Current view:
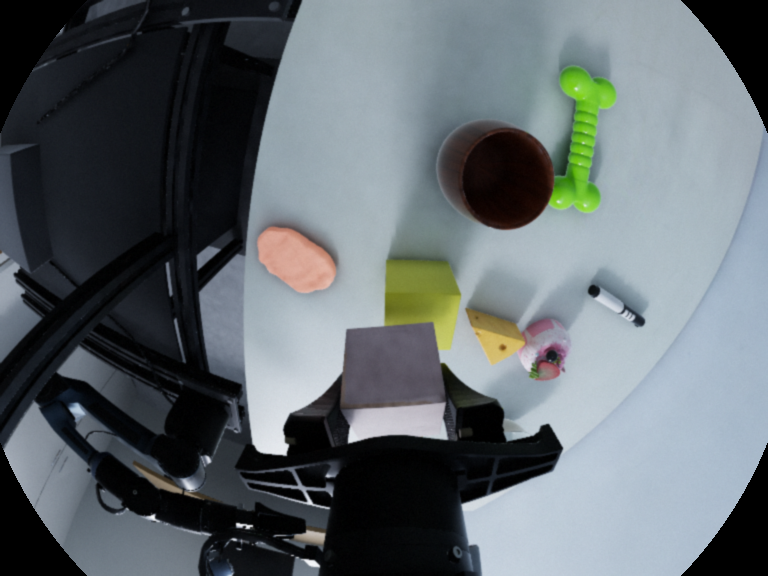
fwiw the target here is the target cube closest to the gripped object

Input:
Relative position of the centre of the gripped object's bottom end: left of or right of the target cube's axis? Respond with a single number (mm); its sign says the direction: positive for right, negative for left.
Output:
-23.1

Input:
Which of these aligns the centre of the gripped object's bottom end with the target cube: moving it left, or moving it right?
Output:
Right

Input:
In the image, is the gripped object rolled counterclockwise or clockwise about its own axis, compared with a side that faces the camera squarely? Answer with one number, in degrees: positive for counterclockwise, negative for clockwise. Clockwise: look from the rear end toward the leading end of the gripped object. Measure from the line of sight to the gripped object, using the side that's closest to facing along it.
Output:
3

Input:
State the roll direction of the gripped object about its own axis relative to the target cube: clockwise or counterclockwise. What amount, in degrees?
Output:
7 degrees counterclockwise

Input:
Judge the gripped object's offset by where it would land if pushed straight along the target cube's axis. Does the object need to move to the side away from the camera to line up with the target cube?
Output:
No

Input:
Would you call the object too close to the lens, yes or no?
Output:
No

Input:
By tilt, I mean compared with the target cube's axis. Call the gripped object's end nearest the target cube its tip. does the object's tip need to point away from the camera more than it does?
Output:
yes
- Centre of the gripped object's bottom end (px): (393, 350)
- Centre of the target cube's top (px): (420, 324)
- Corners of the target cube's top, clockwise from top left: (384, 292), (462, 294), (450, 350), (383, 350)
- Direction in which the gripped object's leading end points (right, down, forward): [-0.02, -0.67, 0.74]
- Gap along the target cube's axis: 26.4 mm
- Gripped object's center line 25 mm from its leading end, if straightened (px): (393, 375)
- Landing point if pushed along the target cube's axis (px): (392, 328)
